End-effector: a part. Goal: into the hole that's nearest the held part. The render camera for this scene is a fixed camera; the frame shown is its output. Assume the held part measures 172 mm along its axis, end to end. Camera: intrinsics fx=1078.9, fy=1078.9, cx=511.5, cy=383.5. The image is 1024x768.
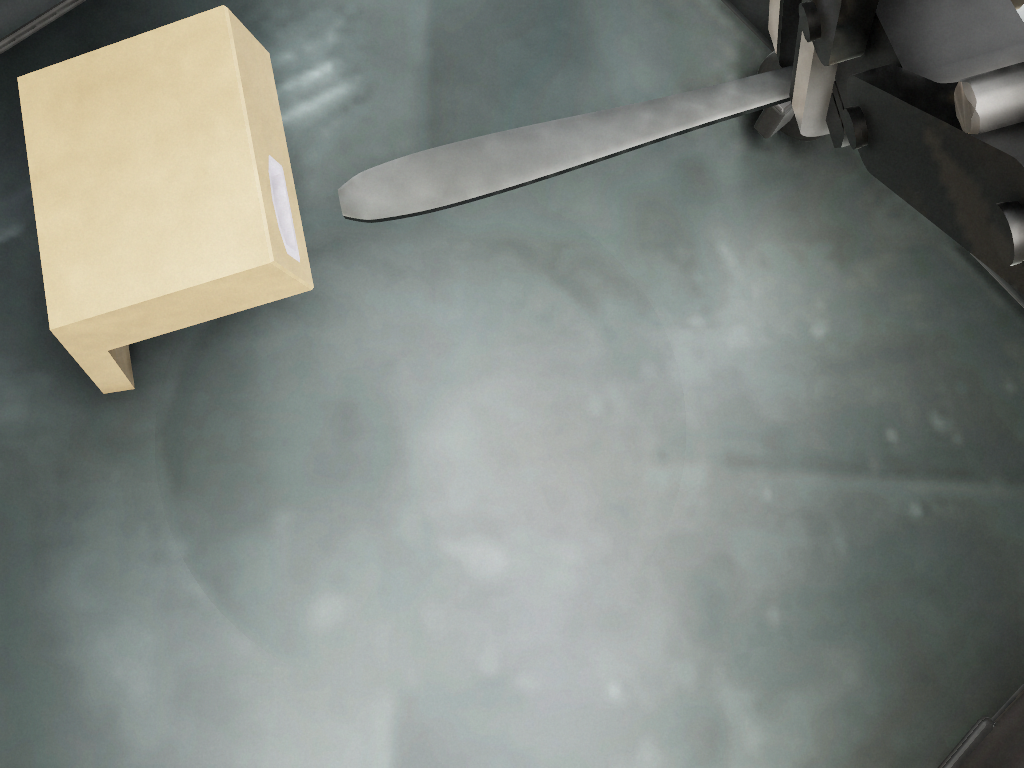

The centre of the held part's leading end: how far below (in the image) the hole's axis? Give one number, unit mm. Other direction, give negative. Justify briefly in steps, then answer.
Leading end at [341, 203], hole at [282, 206]
Gap along the axis ≈ 9.1 mm
Pushed straight in, it lands at [293, 218]
Its miss has a component of 14.6 px down in the image
Scale that way ≈ 5.91 px/mm
Offset = 14.6 / 5.91 = 2.5 mm
Answer: 2.5

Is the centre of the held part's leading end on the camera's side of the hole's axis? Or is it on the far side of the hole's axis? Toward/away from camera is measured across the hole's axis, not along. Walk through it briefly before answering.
Leading end at [341, 203], hole at [282, 206]
Gap along the axis ≈ 9.1 mm
Pushed straight in, it lands at [293, 218]
Its miss has a component of 6.6 px away from the camera
Scale that way ≈ 1.83 px/mm
Offset = 6.6 / 1.83 = 3.6 mm
Answer: Far side

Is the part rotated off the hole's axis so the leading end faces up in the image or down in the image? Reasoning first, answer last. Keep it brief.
Leading end at [341, 203]
50 mm back along its center line: [622, 129]
If it were straight, that would be at [620, 116]
The difference has a component of 12.5 px down in the image
At about 6.09 px/mm, that's 12.5 / 6.09 = 2.1 mm
Its tail end leans asin(2.1 / 50) = 2° that way, so its leading end points up in the image
Answer: Up

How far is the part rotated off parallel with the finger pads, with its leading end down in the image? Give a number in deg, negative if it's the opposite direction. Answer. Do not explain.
0

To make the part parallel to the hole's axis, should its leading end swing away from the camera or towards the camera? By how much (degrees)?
Away, 4 degrees

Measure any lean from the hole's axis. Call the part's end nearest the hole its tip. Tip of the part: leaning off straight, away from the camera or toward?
Toward

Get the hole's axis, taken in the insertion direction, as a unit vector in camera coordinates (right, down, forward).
[-0.95, 0.26, 0.17]

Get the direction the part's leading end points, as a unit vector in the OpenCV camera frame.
[-0.97, 0.24, 0.09]

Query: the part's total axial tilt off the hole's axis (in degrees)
5 degrees
